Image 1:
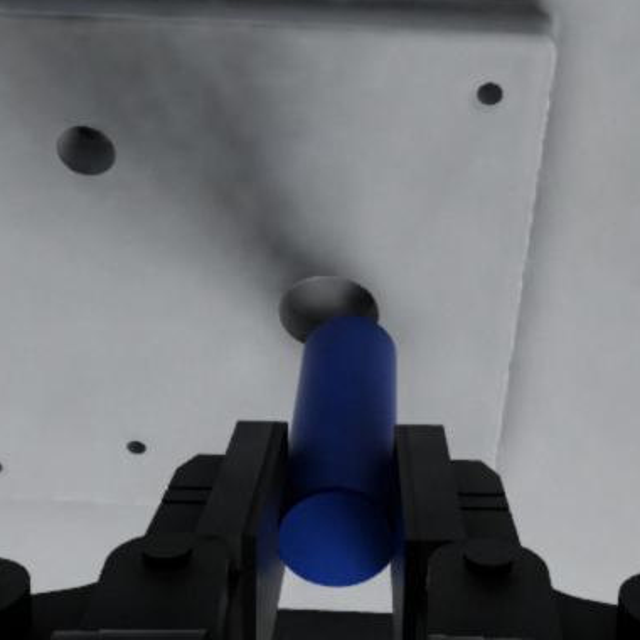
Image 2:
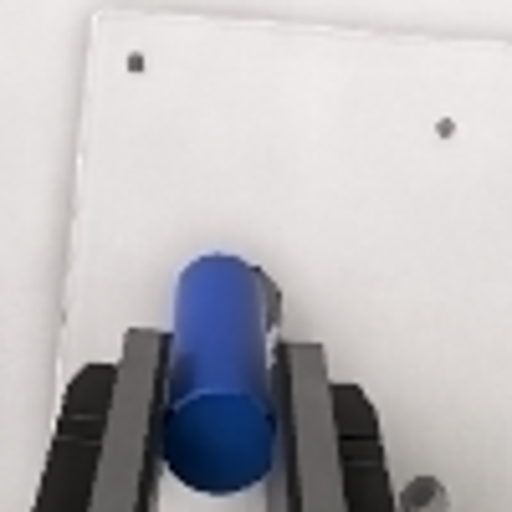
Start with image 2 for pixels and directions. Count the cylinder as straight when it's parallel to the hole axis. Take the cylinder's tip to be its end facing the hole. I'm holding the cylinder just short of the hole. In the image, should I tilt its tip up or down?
Down
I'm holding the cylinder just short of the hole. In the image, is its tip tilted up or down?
Up
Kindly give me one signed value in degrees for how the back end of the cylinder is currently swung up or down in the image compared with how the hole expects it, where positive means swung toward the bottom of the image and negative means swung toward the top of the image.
+16°
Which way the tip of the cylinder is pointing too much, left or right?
It points too much to the right.
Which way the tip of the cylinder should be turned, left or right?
It should be turned to the left.
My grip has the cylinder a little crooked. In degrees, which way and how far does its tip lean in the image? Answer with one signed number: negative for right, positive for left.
-2°
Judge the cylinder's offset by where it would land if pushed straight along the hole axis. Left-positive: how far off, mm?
3.8 mm
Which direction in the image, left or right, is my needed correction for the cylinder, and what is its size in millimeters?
Right, 3.8 mm
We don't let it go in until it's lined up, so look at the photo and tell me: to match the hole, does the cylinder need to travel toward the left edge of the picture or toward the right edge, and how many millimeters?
Toward the right edge, 3.8 mm
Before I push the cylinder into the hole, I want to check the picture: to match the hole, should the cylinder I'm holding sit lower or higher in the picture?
lower
